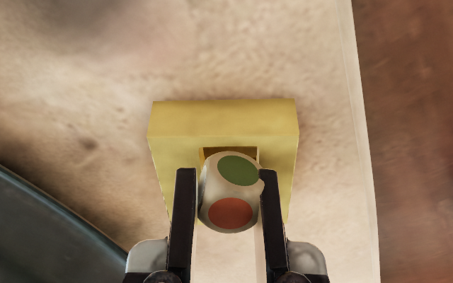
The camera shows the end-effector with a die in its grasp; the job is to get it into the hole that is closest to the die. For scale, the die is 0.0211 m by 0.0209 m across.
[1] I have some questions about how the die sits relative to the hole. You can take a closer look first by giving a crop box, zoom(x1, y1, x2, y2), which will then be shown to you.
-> zoom(140, 90, 290, 240)
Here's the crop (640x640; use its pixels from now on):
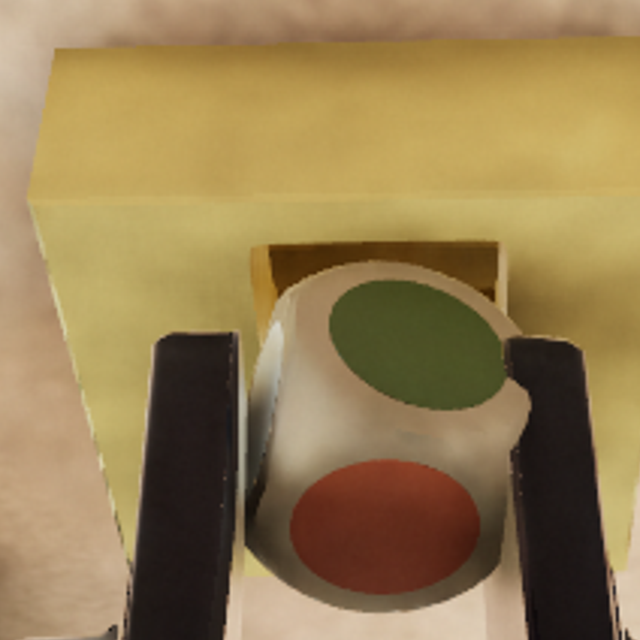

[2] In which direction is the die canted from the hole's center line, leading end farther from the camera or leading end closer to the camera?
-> farther

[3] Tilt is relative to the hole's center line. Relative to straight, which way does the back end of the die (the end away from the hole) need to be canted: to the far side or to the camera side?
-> Far side

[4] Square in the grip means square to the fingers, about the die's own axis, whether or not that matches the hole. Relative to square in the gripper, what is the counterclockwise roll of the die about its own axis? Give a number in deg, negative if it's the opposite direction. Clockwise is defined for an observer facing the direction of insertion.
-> -14

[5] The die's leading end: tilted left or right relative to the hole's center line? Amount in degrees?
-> 1 deg left

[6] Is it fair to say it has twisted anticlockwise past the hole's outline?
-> No

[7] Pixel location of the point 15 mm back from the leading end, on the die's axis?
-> (382, 471)

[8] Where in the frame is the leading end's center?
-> (379, 350)

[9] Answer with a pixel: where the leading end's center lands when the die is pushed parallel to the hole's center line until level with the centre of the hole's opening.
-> (379, 322)

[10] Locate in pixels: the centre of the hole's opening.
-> (381, 323)

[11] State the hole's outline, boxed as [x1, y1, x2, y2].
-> [245, 239, 508, 398]

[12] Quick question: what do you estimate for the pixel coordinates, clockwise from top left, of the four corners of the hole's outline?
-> (245, 243), (508, 239), (503, 395), (267, 398)

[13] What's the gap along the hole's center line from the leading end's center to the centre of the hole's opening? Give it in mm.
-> 3.1 mm

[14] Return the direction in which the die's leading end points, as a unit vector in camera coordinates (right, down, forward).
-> [-0.01, -0.59, 0.81]
